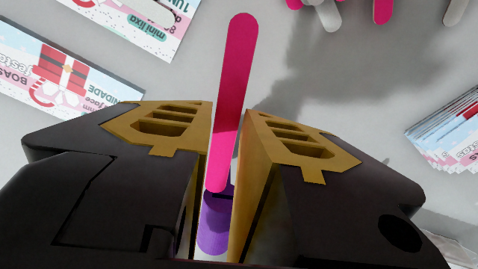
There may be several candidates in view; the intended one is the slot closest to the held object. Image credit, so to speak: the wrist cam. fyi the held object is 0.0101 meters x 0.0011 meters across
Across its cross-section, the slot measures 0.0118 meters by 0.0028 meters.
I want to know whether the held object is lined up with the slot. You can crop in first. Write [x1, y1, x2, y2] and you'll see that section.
[140, 140, 250, 250]
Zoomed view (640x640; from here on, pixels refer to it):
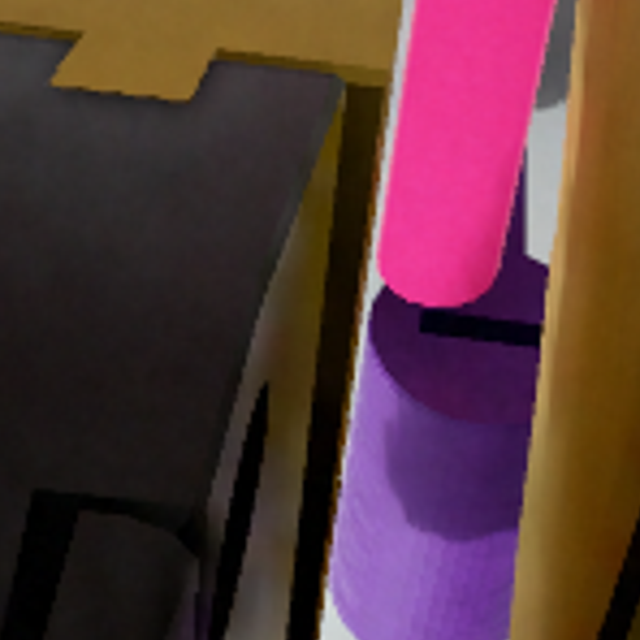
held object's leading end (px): [430, 301]
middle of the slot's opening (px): [486, 329]
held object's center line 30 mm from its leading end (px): [482, 14]
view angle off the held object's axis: 44°
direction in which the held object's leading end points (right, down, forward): [-0.18, 0.82, 0.54]
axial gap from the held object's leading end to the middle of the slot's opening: 7 mm
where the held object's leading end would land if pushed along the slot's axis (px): [419, 355]
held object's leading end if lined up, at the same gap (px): [498, 276]
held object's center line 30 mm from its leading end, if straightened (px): [484, 22]
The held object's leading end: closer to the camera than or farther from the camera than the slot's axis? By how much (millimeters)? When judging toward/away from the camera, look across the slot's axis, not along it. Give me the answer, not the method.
closer, 4 mm
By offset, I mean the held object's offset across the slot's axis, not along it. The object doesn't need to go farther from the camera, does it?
Yes, it does.
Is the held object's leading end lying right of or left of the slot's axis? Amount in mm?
left, 5 mm
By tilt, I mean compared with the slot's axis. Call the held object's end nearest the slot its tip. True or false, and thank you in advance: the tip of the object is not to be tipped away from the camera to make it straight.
False
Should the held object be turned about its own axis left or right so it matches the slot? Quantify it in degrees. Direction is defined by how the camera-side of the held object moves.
0°
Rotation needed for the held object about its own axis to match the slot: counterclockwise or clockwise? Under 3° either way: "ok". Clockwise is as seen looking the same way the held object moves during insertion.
ok
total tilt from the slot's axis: 2°
